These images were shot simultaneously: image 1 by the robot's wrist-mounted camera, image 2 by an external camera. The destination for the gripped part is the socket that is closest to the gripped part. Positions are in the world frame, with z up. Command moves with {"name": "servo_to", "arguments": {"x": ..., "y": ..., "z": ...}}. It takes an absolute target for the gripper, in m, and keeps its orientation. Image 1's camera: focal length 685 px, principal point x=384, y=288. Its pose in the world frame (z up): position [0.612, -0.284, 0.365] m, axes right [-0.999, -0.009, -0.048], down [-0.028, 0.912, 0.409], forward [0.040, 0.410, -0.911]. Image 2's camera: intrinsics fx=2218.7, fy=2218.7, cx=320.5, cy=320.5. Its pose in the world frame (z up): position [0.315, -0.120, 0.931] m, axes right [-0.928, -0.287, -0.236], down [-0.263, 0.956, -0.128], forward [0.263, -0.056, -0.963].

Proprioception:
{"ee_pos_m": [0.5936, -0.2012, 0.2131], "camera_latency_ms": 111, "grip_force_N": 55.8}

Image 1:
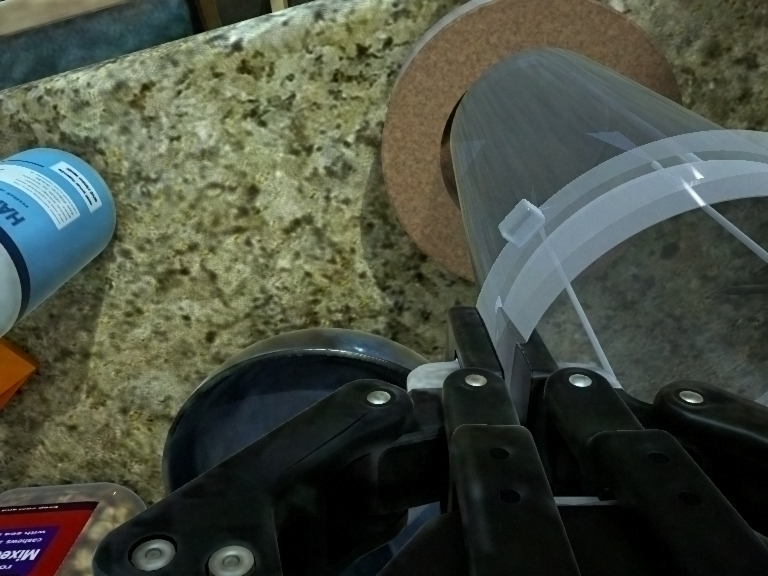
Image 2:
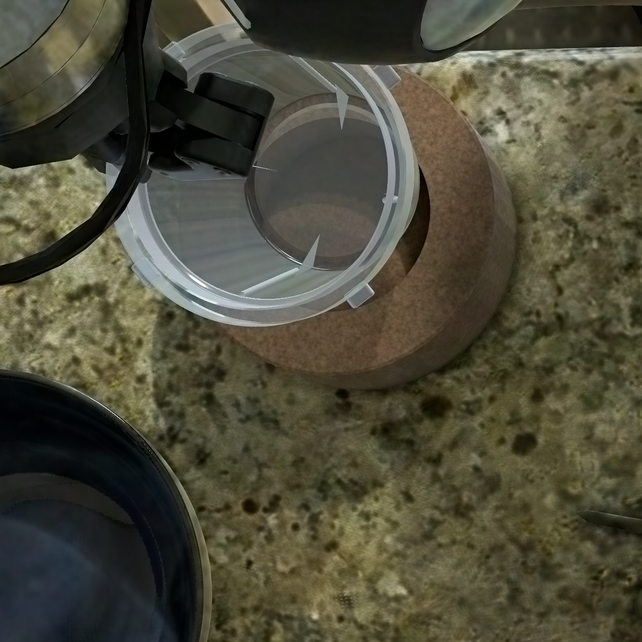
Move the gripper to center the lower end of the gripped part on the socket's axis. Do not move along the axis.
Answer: {"name": "servo_to", "arguments": {"x": 0.5922, "y": -0.1901, "z": 0.2131}}

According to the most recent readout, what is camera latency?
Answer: 111 ms
